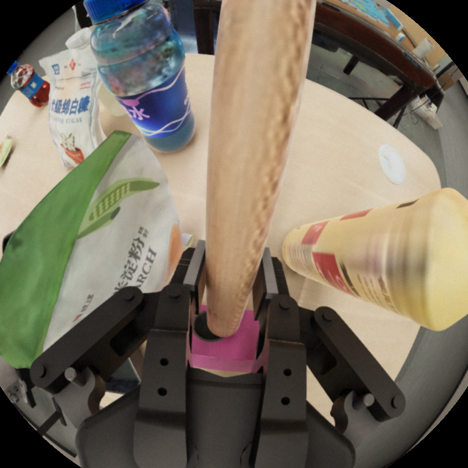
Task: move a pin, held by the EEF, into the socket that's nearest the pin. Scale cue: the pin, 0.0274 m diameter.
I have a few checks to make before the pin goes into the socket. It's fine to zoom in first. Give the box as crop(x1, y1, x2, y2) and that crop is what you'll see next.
crop(140, 210, 310, 380)
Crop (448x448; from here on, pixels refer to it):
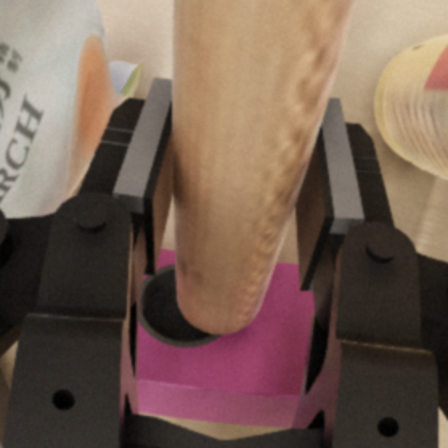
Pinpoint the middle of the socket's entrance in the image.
x=184, y=303
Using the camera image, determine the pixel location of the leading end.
x=219, y=296
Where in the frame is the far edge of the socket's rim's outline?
x=189, y=268
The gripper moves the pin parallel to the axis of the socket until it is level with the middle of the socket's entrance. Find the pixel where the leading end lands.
x=218, y=304
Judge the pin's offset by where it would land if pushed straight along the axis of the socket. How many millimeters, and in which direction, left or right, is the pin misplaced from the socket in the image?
11 mm, right
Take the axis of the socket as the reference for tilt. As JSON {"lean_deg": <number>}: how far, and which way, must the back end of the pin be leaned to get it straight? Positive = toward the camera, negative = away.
{"lean_deg": -10}
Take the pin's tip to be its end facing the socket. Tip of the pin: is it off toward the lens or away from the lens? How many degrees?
Away from the lens, 10°
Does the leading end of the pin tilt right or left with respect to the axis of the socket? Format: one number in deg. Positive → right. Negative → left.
1
